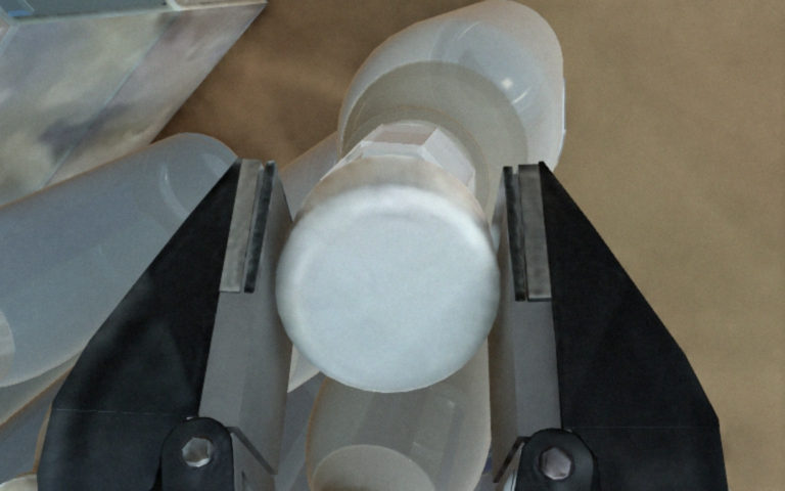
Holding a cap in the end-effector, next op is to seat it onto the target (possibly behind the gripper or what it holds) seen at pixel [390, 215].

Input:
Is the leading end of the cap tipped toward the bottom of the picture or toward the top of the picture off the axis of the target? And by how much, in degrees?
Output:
down, 1.2°
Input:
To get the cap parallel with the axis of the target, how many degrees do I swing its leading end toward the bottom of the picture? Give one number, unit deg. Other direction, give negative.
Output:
-1.2
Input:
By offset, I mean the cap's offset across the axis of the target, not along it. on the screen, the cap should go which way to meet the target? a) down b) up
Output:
b
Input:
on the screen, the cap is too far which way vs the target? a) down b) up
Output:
a
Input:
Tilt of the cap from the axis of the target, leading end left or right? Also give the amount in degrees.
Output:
left, 11.2°
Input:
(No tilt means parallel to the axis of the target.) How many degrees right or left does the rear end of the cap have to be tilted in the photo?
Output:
11.2° left.
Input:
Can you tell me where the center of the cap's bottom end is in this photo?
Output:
(390, 252)
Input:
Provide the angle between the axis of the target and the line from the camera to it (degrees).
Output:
23.2°
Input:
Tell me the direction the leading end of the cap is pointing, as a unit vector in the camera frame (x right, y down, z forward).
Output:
[0.03, -0.35, 0.94]
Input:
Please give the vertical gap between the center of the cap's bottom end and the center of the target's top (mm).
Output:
8.9 mm
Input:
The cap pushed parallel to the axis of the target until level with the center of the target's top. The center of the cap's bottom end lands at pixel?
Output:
(402, 233)
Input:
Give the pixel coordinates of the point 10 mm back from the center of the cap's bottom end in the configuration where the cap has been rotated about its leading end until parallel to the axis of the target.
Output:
(375, 277)
